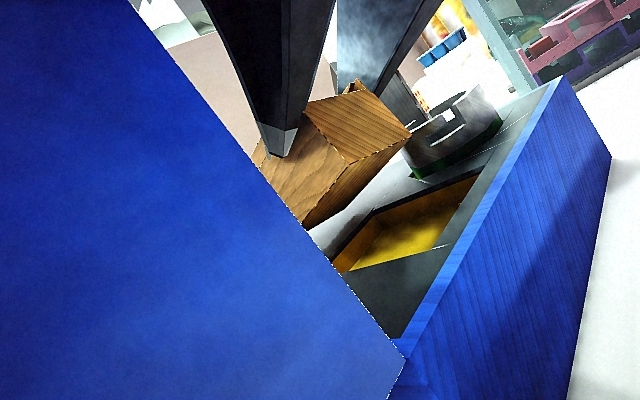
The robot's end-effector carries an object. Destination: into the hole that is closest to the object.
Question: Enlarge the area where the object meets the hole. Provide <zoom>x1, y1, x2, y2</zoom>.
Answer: <zoom>160, 0, 520, 360</zoom>
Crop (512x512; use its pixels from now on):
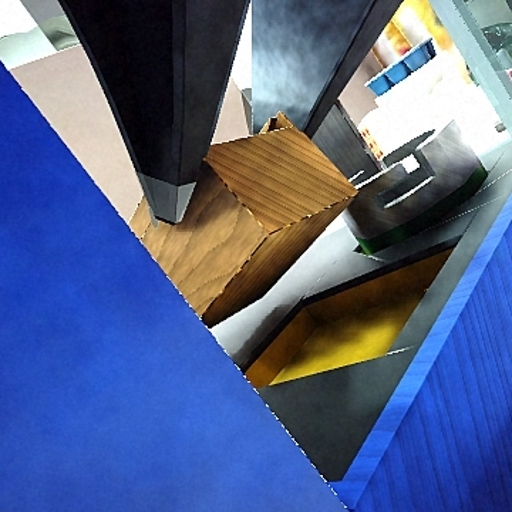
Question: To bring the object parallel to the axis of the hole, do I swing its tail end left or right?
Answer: Right
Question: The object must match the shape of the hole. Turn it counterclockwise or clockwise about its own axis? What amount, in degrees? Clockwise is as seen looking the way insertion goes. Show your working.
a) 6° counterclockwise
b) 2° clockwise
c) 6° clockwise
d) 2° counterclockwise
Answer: Across its lower end, its midline runs from [221, 322] to [320, 211]
Matched to the hole, that would run from [227, 318] to [314, 213]
So it's rolled about 6° counterclockwise
Answer: c
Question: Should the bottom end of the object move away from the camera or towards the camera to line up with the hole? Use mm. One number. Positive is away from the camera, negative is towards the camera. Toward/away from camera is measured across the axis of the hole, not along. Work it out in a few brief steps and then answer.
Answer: Lower end at [265, 272], hole at [330, 320]
Gap along the axis ≈ 16.1 mm
Pushed straight in, it lands at [296, 317]
Its miss has a component of 21.3 px away from the camera
Scale that way ≈ 0.97 px/mm
Offset = 21.3 / 0.97 = 22.0 mm
Answer: -22.0
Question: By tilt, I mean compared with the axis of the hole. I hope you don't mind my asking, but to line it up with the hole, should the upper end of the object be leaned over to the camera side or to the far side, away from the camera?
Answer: Camera side
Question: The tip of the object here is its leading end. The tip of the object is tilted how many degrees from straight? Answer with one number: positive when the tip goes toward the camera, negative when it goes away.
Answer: +18°
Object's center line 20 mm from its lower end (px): [222, 222]
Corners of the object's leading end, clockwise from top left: [269, 234], [360, 192], [262, 297], [172, 351]
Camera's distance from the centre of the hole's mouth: 14.3 cm
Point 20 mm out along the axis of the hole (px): [286, 255]
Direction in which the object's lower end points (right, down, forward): [0.63, 0.75, -0.20]
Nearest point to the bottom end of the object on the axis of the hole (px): [294, 268]
